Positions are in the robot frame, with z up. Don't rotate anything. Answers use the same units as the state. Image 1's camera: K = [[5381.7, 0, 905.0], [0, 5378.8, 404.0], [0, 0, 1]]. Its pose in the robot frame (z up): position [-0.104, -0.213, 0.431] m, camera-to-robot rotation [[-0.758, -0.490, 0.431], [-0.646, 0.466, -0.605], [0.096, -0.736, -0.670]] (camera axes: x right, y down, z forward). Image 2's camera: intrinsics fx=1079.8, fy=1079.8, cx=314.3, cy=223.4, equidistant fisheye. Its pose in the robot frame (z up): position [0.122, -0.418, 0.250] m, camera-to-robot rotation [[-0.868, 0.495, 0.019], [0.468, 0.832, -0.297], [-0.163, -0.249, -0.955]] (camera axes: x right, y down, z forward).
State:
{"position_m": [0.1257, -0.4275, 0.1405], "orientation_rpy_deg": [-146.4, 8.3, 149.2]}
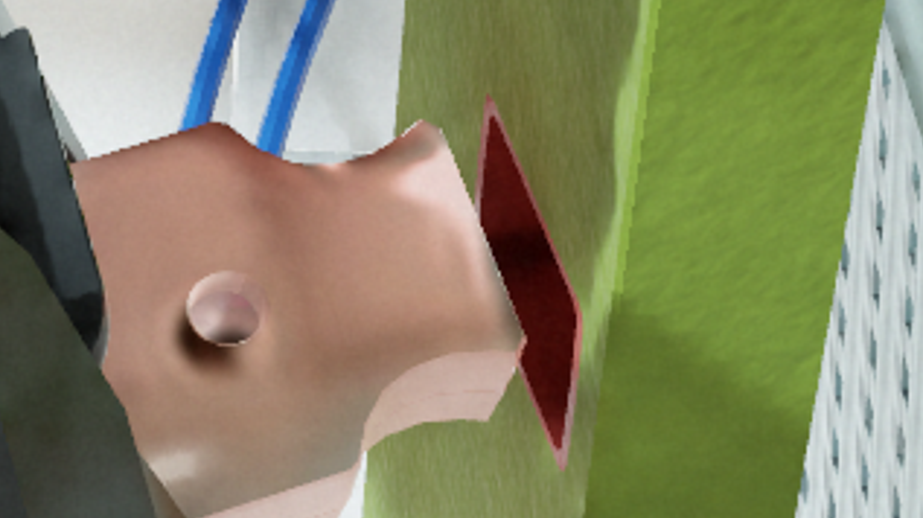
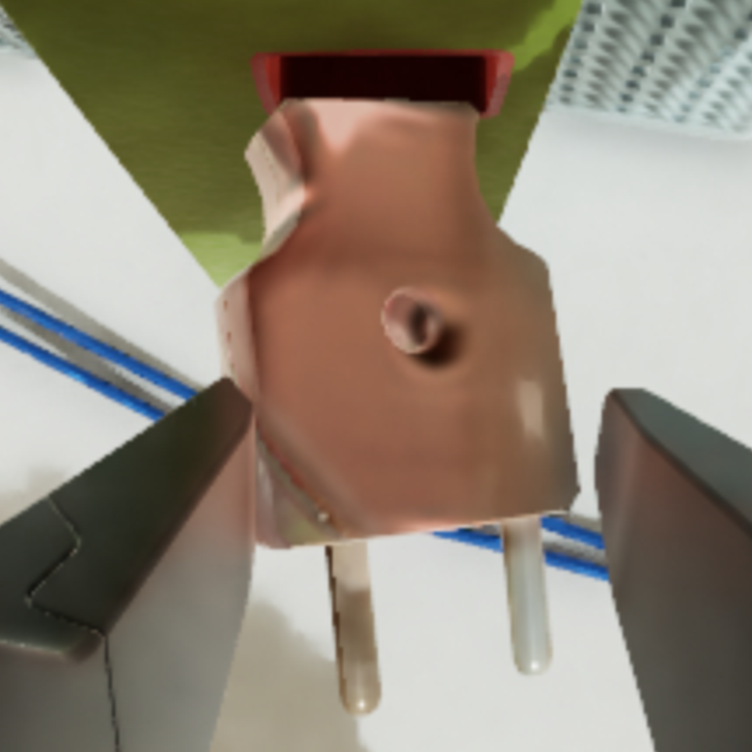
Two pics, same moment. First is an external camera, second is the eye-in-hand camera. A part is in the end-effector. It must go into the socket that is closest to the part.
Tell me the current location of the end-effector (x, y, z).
[0.1257, -0.4275, 0.1405]
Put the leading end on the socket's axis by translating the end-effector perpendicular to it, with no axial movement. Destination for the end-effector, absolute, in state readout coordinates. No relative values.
[0.1234, -0.4262, 0.1402]
